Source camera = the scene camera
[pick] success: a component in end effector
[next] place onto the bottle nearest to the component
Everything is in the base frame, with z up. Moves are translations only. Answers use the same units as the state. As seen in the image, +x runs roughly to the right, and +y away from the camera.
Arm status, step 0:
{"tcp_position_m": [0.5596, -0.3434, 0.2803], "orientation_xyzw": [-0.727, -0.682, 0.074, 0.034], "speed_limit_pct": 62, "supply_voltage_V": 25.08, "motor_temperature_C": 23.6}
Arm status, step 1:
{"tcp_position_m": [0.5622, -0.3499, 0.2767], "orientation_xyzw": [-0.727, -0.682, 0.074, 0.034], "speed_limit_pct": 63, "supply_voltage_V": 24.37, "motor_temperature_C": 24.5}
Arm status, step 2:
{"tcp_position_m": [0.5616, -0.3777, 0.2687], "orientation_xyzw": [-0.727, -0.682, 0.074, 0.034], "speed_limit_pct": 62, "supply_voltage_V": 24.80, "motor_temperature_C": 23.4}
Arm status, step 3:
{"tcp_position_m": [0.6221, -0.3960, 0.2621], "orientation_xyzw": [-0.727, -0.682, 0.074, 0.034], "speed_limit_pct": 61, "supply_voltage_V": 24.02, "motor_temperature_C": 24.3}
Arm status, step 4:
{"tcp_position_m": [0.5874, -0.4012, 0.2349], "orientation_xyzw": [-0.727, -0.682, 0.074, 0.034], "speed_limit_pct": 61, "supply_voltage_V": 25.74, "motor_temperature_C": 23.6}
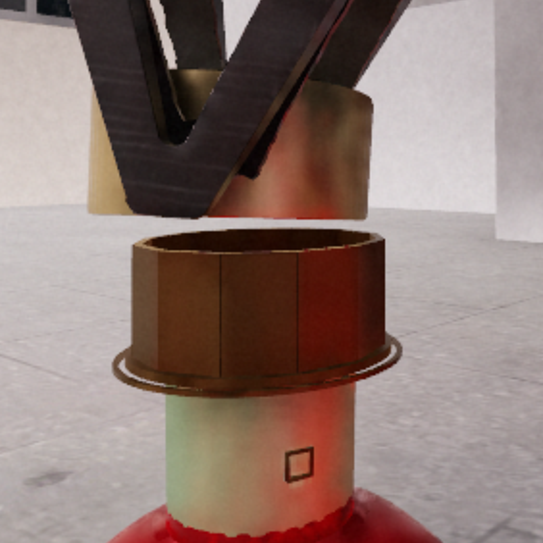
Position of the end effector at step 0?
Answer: [0.5596, -0.3434, 0.2803]
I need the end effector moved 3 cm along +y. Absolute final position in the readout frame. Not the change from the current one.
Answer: [0.5874, -0.3712, 0.2349]
